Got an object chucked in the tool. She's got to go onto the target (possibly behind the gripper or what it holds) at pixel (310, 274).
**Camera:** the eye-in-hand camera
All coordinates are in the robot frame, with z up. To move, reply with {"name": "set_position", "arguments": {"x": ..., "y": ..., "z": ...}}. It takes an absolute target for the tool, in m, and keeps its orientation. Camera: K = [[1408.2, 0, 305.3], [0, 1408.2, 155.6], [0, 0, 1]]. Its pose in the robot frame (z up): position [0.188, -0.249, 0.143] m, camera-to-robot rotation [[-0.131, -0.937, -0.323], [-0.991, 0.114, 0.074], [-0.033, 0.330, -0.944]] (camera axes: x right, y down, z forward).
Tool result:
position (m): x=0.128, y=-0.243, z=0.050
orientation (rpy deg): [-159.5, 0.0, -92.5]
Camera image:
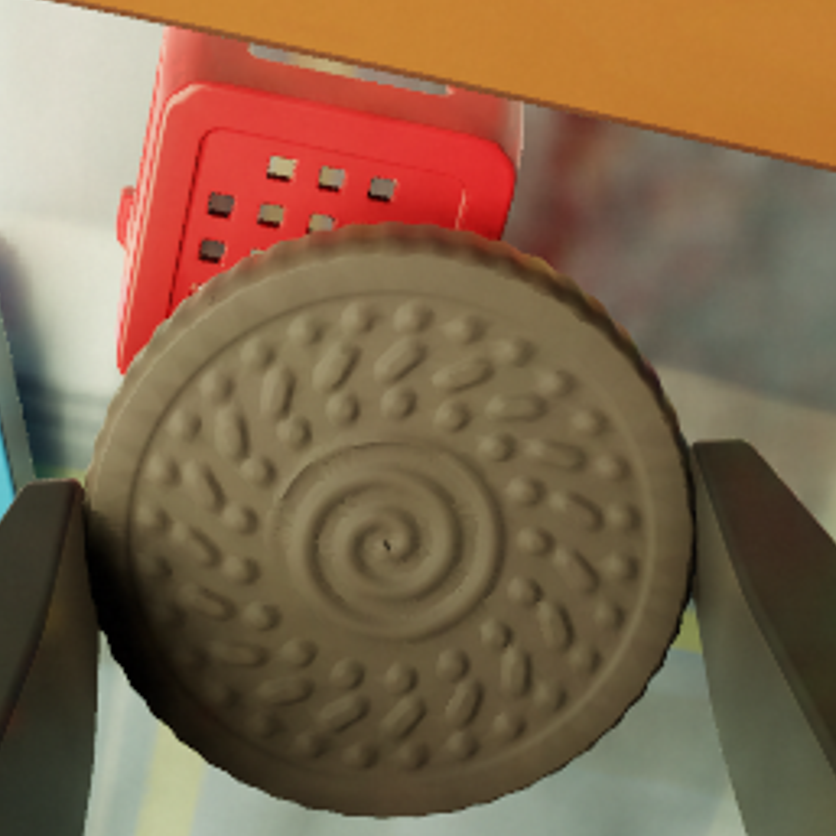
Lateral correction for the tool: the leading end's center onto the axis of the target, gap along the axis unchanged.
{"name": "set_position", "arguments": {"x": 0.145, "y": -0.239, "z": 0.050}}
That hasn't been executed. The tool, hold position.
{"name": "set_position", "arguments": {"x": 0.128, "y": -0.243, "z": 0.050}}
